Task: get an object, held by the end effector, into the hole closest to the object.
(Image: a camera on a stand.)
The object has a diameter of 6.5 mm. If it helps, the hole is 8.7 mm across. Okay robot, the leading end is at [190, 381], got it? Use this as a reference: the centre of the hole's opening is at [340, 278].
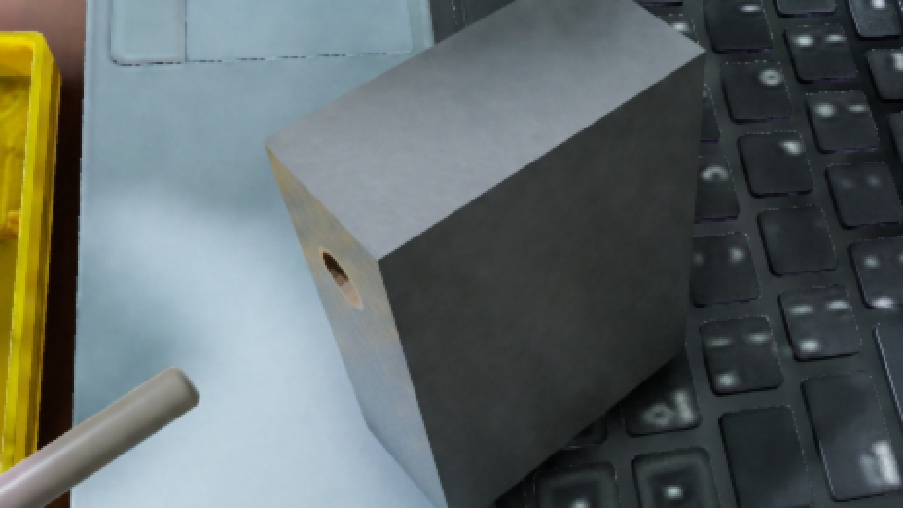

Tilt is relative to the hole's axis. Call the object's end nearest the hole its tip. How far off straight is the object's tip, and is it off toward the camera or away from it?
7°, toward the camera

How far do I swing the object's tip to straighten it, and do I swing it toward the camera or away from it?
7°, away from the camera

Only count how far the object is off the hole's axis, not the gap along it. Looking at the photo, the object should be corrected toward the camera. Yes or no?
Yes

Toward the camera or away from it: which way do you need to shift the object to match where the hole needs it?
Toward

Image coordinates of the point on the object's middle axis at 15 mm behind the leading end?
[87, 448]

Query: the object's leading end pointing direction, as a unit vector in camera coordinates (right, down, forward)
[0.78, -0.53, 0.32]

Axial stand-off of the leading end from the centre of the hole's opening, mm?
22.8 mm

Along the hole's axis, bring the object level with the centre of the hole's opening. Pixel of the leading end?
[333, 290]
